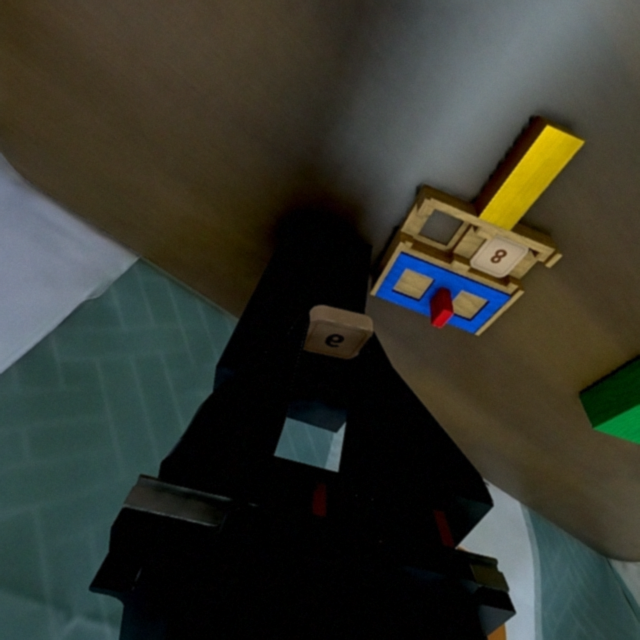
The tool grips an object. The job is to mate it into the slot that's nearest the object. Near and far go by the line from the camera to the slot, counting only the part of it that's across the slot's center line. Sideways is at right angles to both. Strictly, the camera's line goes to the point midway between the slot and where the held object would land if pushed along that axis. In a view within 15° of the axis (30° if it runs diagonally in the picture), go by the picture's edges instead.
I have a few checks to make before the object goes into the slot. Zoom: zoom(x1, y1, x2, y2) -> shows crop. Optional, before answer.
zoom(270, 250, 410, 390)
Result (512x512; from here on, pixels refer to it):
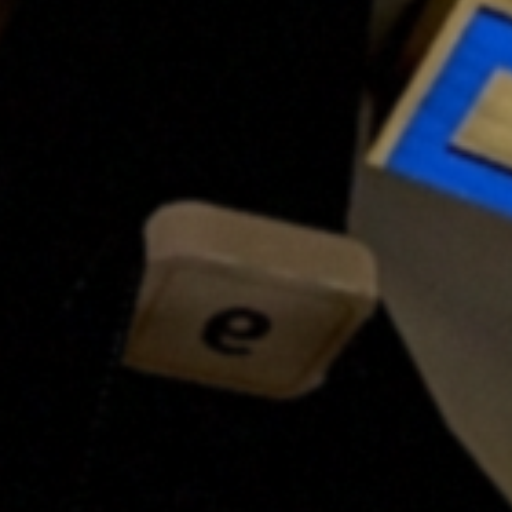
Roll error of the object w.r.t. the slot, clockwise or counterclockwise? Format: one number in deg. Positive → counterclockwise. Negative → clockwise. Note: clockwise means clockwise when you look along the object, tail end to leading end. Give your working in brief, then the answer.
Across its leading end, its midline runs from x=114, y=341 to x=291, y=379
Matched to the slot, that would run from x=116, y=330 to x=290, y=390
So it's rolled about 8° counterclockwise
Answer: 8
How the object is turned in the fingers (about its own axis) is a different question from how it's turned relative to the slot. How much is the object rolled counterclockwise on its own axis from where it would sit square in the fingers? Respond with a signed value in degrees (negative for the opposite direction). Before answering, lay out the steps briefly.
Across its leading end, its midline runs from x=114, y=341 to x=291, y=379
Square in the fingers, that would run from x=115, y=333 to x=290, y=387
So it's rolled about 6° counterclockwise
Answer: 6
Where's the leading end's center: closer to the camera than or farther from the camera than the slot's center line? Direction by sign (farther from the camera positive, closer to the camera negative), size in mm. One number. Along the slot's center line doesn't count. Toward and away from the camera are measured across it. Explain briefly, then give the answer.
Leading end at x=204, y=360, slot at x=182, y=371
Gap along the axis ≈ 1.7 mm
Pushed straight in, it lands at x=200, y=368
Its miss has a component of 11.1 px farther from the camera
Scale that way ≈ 5.72 px/mm
Offset = 11.1 / 5.72 = 1.9 mm
Answer: 1.9
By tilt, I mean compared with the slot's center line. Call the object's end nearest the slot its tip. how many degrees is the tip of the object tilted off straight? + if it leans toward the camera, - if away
-8°
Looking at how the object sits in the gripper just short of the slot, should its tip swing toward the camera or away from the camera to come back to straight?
Its tip should swing 8° toward the camera.
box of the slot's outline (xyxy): [71, 314, 286, 430]
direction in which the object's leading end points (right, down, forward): [-0.28, 0.54, 0.79]
